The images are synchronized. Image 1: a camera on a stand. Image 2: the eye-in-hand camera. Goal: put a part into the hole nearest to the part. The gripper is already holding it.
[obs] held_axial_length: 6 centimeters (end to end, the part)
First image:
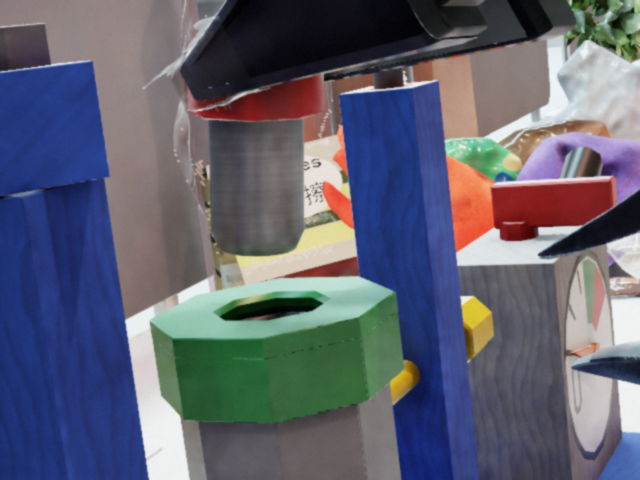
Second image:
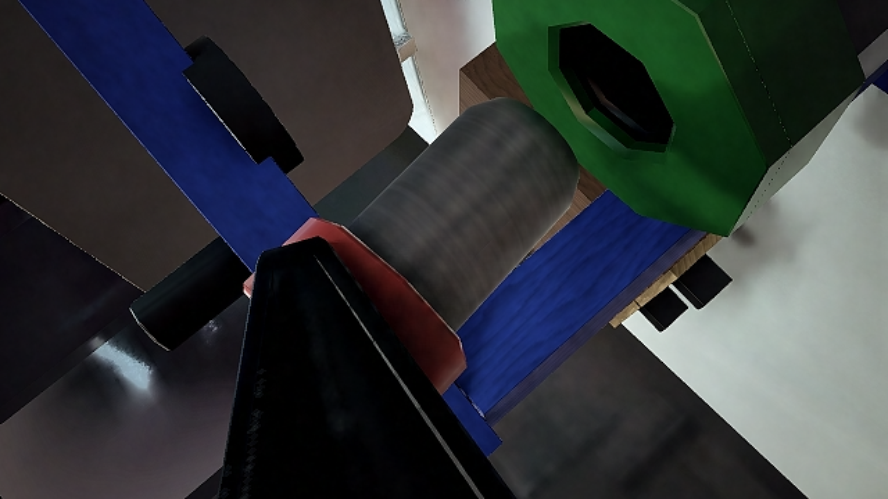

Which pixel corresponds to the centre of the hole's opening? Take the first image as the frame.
[271, 306]
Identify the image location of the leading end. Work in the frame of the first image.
[257, 247]
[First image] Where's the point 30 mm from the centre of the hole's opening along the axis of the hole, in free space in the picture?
[257, 196]
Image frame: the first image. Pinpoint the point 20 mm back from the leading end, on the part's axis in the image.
[256, 174]
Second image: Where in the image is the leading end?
[533, 142]
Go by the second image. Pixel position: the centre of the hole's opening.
[606, 95]
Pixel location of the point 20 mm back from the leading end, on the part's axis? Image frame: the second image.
[458, 220]
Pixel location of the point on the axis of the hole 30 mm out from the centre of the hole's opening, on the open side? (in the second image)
[482, 198]
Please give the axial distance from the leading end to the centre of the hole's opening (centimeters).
1.61
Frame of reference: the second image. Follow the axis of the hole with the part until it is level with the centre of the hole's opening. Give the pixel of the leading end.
[599, 88]
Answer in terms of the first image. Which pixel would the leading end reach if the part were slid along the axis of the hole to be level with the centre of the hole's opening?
[265, 306]
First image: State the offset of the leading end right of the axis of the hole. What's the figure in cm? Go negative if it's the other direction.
-0.15
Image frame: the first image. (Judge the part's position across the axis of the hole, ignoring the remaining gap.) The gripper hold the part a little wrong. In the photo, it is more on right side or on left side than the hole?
Left side
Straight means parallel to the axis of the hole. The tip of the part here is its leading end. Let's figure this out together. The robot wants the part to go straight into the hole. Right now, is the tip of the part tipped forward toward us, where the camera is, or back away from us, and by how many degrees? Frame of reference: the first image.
Back away from us, 3 degrees.
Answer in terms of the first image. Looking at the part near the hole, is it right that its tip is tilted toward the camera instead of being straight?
No
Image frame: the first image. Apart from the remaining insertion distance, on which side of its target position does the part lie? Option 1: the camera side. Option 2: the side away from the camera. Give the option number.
2
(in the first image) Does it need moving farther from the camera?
No.
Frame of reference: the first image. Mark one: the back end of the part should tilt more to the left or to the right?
left
